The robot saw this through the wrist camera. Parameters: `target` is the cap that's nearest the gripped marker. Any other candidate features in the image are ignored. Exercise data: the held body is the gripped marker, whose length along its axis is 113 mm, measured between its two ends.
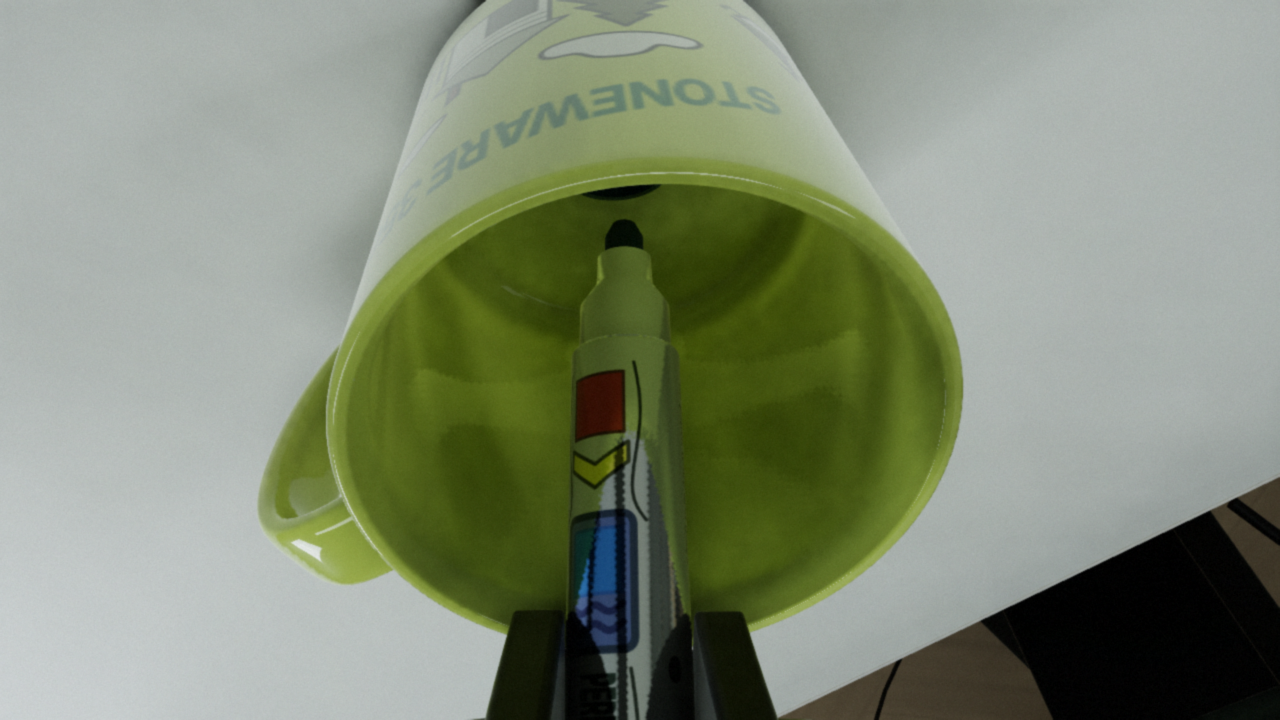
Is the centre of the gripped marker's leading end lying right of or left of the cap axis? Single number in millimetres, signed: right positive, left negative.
0.4
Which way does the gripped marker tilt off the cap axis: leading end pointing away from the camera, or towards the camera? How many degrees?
Away, 4 degrees
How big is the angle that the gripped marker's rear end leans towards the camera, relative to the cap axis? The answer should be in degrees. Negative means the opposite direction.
4
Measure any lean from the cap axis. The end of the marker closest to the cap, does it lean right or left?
It leans right.
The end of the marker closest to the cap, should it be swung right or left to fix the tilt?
It should be swung left.
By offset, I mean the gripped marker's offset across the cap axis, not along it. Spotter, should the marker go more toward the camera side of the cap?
No
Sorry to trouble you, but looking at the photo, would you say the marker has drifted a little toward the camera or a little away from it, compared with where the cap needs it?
toward
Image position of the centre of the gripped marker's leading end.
(623, 221)
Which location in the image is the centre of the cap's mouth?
(617, 176)
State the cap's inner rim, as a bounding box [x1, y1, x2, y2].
[574, 153, 660, 197]
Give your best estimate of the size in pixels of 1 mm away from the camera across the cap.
2.9
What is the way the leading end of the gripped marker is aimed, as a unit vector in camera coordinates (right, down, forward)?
[-0.02, -0.92, 0.39]
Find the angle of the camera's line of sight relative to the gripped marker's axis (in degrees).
59 degrees
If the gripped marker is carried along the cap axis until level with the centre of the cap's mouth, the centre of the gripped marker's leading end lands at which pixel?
(619, 166)
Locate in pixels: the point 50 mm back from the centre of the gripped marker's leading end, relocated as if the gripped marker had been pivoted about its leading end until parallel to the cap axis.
(647, 515)
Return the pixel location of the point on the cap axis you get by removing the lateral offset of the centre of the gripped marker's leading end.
(622, 230)
